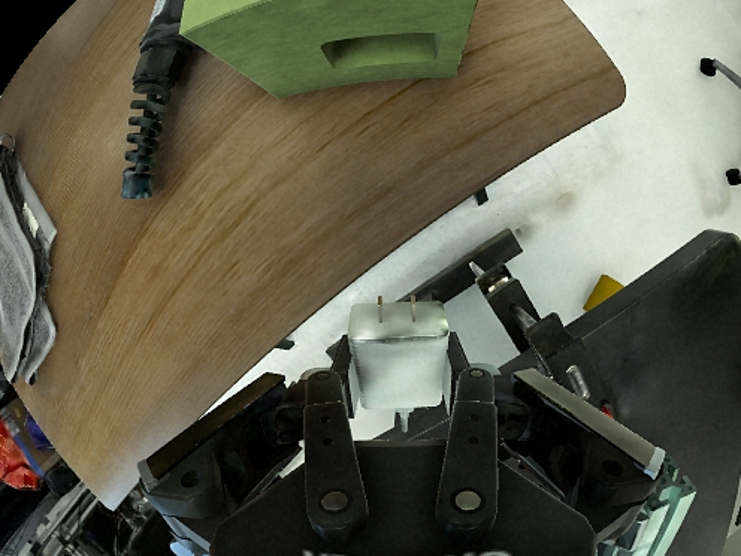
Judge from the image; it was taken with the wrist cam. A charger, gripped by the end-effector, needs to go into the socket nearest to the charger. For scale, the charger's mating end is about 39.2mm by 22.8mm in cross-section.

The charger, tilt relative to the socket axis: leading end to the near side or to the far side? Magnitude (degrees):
near side, 23°
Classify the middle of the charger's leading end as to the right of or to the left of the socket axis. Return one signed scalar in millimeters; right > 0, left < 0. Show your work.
Leading end at [396, 299], socket at [382, 50]
Gap along the axis ≈ 98.8 mm
Pushed straight in, it lands at [381, 47]
Its miss has a component of 0.5 px left
Scale that way ≈ 2.72 px/mm
Offset = 0.5 / 2.72 = 0.2 mm
=> -0.2
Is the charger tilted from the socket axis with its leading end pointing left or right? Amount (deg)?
right, 1°
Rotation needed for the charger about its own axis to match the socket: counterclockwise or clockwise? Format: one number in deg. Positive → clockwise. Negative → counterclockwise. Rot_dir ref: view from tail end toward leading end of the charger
-2
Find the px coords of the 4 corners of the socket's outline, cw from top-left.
[317, 44], [442, 31], [438, 61], [334, 70]
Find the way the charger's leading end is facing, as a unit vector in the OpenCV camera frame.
[0.00, -0.70, -0.72]
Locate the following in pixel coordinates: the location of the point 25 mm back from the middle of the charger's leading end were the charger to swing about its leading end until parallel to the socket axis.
[400, 360]
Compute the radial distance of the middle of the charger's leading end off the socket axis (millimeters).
3.4 mm
